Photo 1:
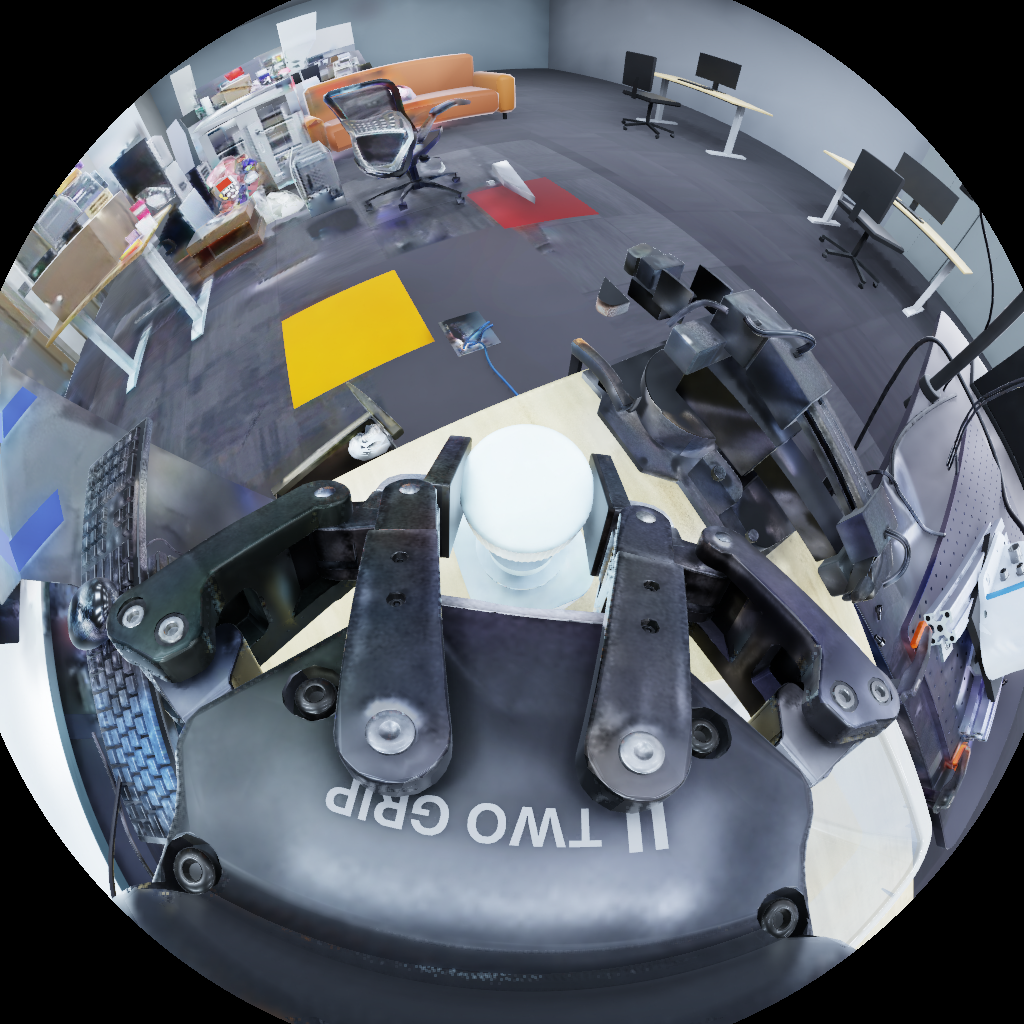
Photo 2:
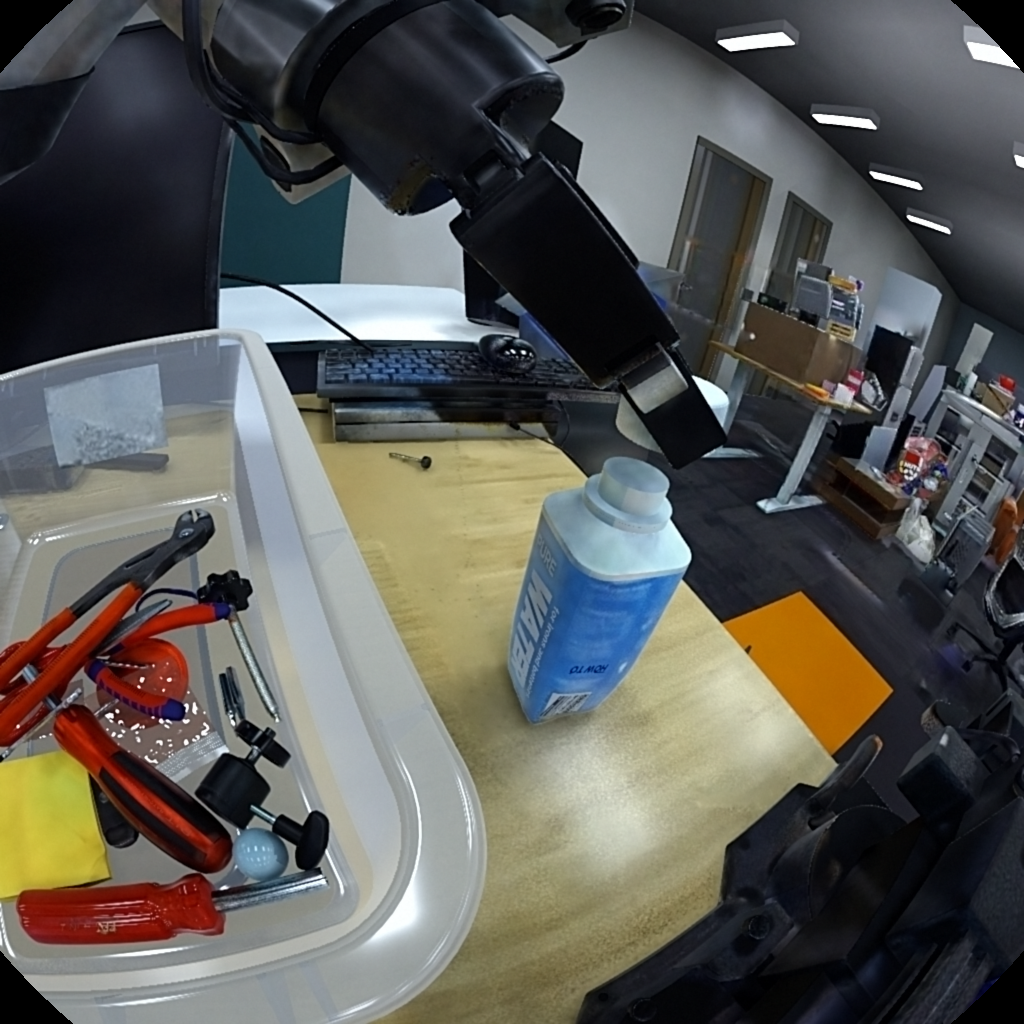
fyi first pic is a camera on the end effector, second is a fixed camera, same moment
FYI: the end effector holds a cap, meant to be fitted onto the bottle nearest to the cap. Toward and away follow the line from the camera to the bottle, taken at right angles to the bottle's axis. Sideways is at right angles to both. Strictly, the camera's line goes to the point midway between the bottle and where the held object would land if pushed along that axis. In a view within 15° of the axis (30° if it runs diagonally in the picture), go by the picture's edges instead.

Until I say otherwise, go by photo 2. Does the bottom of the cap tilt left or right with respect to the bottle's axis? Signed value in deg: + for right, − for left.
+5
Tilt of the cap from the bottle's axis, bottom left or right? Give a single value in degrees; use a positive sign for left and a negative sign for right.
-5
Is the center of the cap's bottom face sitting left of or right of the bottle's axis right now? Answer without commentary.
right
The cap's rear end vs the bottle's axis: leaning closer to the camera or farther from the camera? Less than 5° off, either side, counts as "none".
none
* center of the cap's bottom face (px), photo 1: (525, 502)
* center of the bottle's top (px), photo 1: (522, 535)
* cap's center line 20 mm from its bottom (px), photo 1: (527, 484)
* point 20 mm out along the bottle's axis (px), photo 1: (522, 519)
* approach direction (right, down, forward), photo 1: [0.02, 0.33, 0.95]
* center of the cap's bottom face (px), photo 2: (666, 433)
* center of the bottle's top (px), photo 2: (637, 473)
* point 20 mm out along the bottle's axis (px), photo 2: (652, 429)
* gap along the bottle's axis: 20 mm
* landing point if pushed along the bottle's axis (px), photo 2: (650, 477)
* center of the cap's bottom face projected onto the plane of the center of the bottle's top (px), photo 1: (524, 520)
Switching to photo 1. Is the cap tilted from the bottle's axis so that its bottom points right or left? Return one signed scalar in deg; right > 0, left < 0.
-1
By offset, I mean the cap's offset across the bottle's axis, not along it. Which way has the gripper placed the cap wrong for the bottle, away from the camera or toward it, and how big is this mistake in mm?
Away from the camera, 6 mm.
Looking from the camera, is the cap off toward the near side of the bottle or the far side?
Far side
